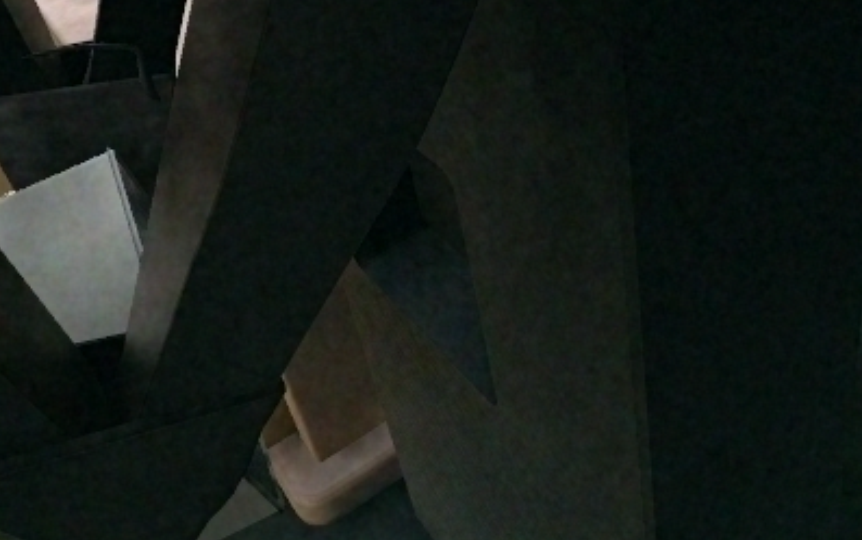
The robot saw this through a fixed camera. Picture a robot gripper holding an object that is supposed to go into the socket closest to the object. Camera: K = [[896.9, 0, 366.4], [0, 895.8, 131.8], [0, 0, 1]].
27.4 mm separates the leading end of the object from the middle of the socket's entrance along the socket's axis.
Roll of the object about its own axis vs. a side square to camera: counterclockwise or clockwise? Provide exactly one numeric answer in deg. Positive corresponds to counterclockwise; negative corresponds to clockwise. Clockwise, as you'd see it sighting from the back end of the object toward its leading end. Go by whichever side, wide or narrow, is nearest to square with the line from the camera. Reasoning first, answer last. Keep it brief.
Across its leading end, its midline runs from [163, 216] to [249, 477]
Square to the camera, that would run from [142, 193] to [265, 479]
So it's rolled about 30° counterclockwise
=> 30
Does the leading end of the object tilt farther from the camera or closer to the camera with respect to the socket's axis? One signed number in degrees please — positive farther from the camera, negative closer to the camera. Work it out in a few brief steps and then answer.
If it were straight, the object would be seen about 86° from end-on
It's seen about 99° from end-on
Its back end leans 99 - 86 = 13° farther from the camera, so its leading end points closer to the camera
=> -13
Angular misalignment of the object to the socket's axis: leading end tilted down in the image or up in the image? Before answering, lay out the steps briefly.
Leading end at [202, 333]
10 mm back along its center line: [125, 369]
If it were straight, that would be at [125, 376]
The difference has a component of 6.1 px up in the image
At about 8.49 px/mm, that's 6.1 / 8.49 = 0.7 mm
Its back end leans asin(0.7 / 10) = 4° that way, so its leading end points down in the image
=> down
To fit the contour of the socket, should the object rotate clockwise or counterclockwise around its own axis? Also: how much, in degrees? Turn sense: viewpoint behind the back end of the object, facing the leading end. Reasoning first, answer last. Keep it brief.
Across its leading end, its midline runs from [163, 216] to [249, 477]
Matched to the socket, that would run from [181, 243] to [230, 452]
So it's rolled about 19° clockwise
=> counterclockwise, 19°
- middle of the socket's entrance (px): [392, 227]
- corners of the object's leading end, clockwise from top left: [107, 135], [207, 278], [291, 517], [193, 422]
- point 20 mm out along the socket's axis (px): [256, 303]
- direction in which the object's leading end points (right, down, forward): [0.91, -0.41, 0.10]
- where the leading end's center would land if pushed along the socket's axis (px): [391, 227]
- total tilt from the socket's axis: 13°
